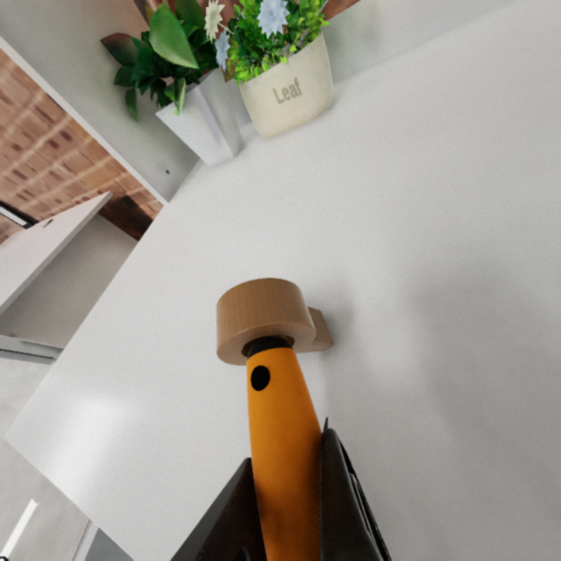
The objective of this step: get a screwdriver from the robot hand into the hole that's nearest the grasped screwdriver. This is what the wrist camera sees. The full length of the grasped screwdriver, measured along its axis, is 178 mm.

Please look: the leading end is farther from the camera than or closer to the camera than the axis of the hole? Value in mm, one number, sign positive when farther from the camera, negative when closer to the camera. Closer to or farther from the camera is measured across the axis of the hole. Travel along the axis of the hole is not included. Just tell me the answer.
-7
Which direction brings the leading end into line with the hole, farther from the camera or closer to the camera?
Farther
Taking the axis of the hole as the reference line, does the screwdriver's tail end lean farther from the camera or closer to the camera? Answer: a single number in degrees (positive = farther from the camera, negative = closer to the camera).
0
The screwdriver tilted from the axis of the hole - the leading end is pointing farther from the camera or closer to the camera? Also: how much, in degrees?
0°
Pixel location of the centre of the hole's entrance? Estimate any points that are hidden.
(268, 347)
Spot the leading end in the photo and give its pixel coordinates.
(268, 344)
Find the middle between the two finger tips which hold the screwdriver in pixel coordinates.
(293, 456)
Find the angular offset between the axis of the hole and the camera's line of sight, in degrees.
69
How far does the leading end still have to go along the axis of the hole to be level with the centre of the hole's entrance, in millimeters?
1 mm
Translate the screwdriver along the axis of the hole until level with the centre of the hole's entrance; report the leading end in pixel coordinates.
(268, 341)
